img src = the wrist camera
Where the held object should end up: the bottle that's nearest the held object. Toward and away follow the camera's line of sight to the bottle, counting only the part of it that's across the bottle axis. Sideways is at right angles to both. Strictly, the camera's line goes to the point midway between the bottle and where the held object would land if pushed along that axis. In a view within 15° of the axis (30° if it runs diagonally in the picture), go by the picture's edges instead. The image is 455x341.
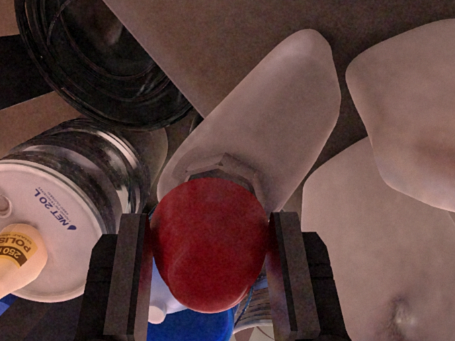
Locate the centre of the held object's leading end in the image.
(209, 234)
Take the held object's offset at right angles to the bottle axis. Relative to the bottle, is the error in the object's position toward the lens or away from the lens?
Away from the lens
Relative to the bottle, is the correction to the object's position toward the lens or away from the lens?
Toward the lens
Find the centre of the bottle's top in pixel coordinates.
(214, 208)
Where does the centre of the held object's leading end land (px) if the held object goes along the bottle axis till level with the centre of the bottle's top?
(215, 222)
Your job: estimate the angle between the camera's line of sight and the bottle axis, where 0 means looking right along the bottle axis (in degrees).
26°
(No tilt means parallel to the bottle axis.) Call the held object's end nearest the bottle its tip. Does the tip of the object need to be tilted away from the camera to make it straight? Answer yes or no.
no
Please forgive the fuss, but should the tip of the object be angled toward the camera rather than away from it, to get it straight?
Yes
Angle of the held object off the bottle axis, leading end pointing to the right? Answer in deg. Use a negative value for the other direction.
-9
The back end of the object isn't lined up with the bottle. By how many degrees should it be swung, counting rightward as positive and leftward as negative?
-9°
